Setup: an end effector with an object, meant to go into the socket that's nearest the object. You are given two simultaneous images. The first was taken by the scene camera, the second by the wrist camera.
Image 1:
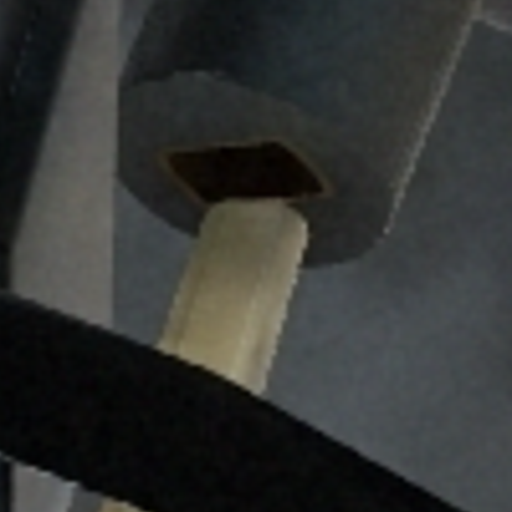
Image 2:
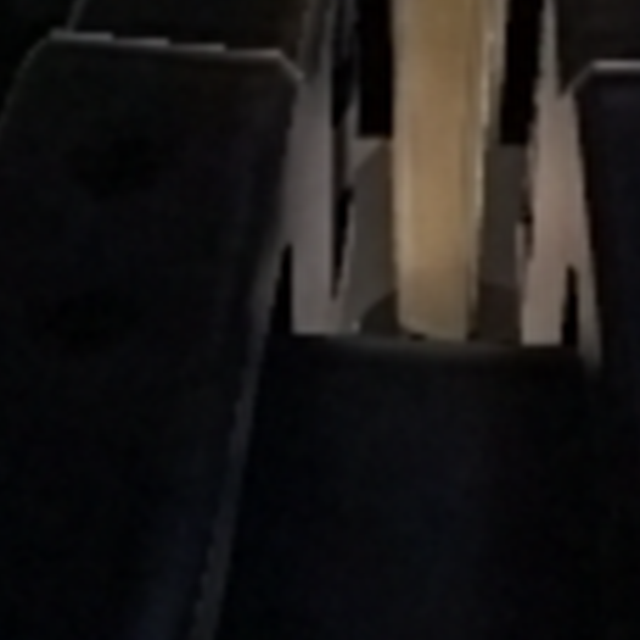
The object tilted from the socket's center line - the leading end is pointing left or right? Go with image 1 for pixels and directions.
Left

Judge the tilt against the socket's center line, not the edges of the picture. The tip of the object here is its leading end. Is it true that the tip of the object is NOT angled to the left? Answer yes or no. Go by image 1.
no

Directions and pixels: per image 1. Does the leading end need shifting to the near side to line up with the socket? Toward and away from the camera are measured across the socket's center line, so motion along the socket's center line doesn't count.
No

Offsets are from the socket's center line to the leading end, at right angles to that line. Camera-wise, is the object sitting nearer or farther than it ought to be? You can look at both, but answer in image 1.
nearer
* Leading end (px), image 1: x=262, y=210
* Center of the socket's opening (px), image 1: x=244, y=173
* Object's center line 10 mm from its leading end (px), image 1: x=223, y=324
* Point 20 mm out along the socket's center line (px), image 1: x=147, y=404
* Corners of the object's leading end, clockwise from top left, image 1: x=209, y=196, x=305, y=200, x=315, y=223, x=219, y=219
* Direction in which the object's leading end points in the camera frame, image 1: [0.25, -0.76, 0.61]
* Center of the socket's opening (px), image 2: x=463, y=358
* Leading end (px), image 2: x=434, y=329
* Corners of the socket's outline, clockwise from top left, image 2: x=406, y=329, x=522, y=341, x=520, y=387, x=402, y=375
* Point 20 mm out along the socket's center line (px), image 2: x=488, y=204
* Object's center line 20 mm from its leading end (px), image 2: x=440, y=169
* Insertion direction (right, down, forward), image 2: [-0.08, 0.82, 0.57]
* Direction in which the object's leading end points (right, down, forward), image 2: [0.00, 0.83, 0.56]
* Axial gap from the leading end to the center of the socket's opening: 3.6 mm
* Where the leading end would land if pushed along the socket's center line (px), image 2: x=430, y=355
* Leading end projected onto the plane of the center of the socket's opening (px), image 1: x=279, y=169

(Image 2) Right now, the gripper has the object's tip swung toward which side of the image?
Right

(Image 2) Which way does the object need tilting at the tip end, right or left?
Left
